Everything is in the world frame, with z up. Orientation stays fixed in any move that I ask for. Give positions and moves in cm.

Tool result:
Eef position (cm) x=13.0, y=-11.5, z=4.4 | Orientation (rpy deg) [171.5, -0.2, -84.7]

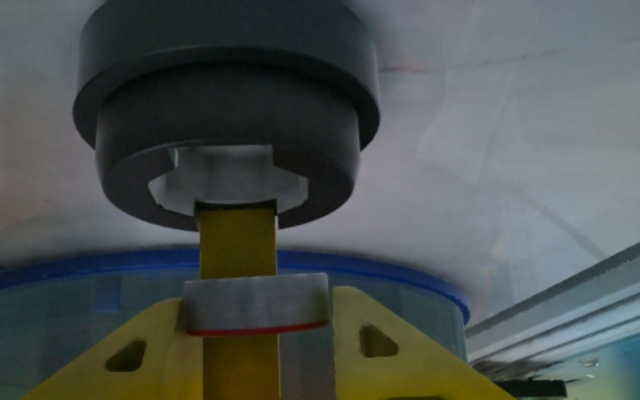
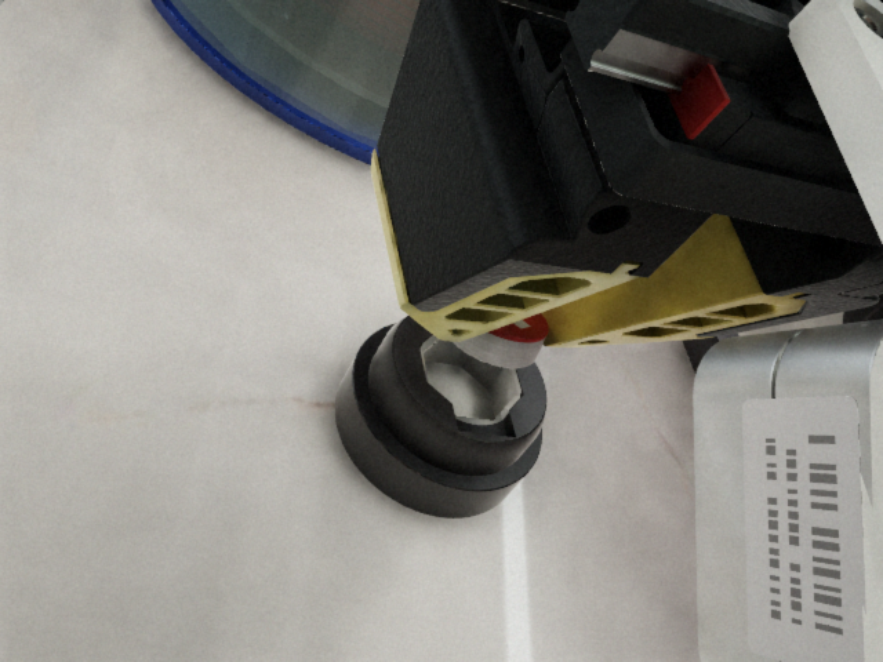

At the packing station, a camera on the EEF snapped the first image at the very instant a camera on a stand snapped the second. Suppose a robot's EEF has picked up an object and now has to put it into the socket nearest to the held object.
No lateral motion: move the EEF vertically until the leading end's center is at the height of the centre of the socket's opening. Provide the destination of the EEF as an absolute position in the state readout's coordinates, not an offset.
x=13.0, y=-11.5, z=2.8
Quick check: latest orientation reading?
[171.5, -0.2, -84.7]
